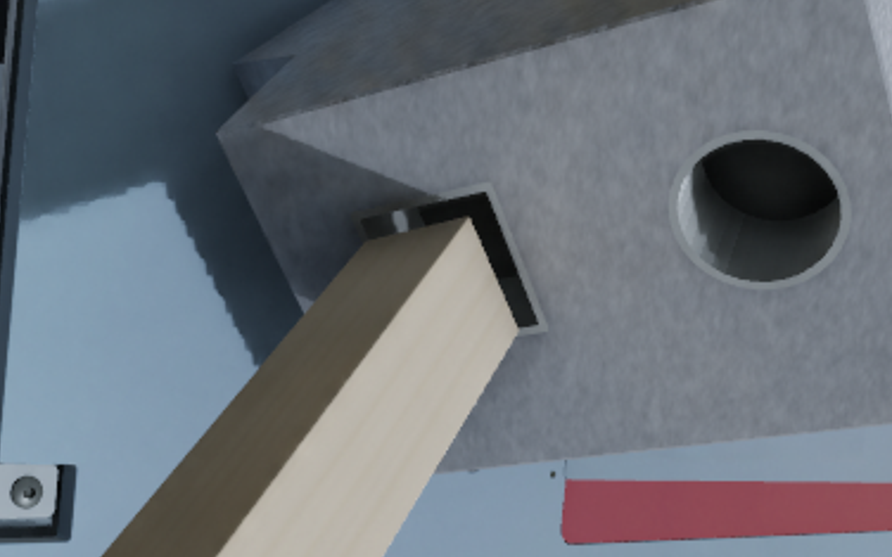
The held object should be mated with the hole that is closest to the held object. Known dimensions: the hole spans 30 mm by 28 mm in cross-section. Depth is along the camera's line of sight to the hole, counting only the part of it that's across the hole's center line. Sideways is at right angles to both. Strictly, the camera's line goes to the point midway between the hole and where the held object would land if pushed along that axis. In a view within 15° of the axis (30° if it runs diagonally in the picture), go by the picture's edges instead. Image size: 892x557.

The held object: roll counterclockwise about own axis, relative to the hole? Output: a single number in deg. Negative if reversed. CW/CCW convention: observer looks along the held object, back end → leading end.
2

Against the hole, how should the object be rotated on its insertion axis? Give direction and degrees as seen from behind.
Clockwise 2°

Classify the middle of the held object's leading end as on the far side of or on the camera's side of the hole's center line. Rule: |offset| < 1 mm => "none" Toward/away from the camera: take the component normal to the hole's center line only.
far side

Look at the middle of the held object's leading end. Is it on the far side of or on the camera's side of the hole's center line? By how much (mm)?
far side, 2 mm
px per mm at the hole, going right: 5.1
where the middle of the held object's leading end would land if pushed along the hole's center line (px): (445, 280)
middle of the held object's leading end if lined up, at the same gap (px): (445, 277)
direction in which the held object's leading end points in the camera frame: [0.38, -0.56, 0.74]

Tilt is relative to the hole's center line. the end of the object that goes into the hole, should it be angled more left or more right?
left

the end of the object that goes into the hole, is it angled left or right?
right
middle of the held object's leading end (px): (442, 285)
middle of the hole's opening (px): (449, 272)
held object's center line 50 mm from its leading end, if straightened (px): (346, 436)
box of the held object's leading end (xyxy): [364, 214, 520, 350]
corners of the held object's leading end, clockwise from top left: (364, 240), (469, 214), (520, 330), (417, 350)
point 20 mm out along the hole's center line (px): (415, 326)
